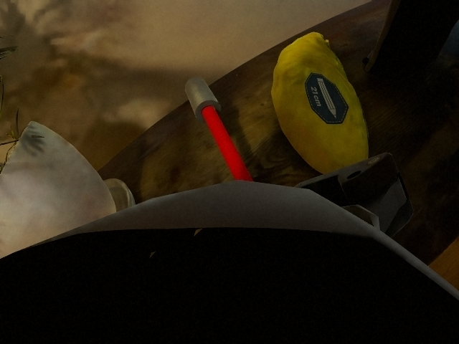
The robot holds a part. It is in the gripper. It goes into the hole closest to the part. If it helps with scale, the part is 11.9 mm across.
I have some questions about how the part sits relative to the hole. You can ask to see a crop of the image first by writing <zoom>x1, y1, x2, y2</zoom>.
<zoom>160, 70, 260, 170</zoom>
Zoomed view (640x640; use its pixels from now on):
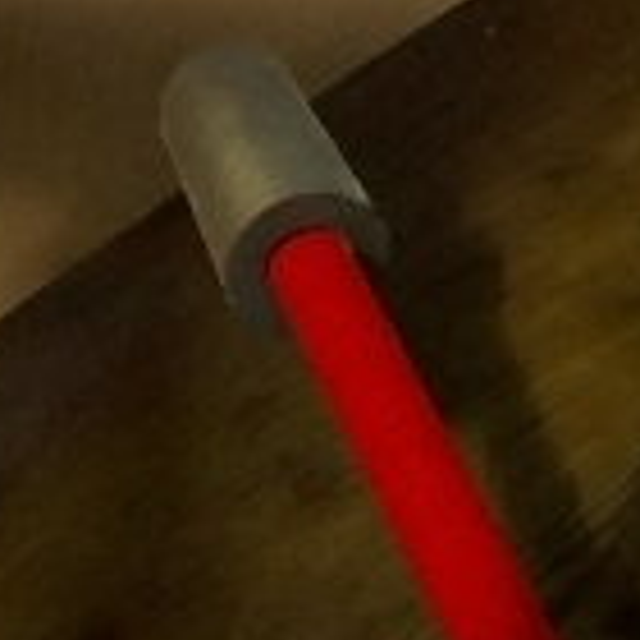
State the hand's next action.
Swing the part's tail end 21.2° towards the camera, pivoting on its leading end. Move the part 0.005 m away from the camera. Then guide it straight in.
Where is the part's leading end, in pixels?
[302, 251]
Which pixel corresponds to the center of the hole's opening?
[309, 268]
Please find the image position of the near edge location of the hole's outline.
[290, 231]
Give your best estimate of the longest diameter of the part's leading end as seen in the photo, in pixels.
79 px
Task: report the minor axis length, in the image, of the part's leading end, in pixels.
46 px
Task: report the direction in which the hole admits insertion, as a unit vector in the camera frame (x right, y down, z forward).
[-0.32, -0.68, 0.66]
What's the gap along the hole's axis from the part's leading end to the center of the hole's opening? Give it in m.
0.002 m
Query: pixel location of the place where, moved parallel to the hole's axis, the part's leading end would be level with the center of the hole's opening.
[298, 243]
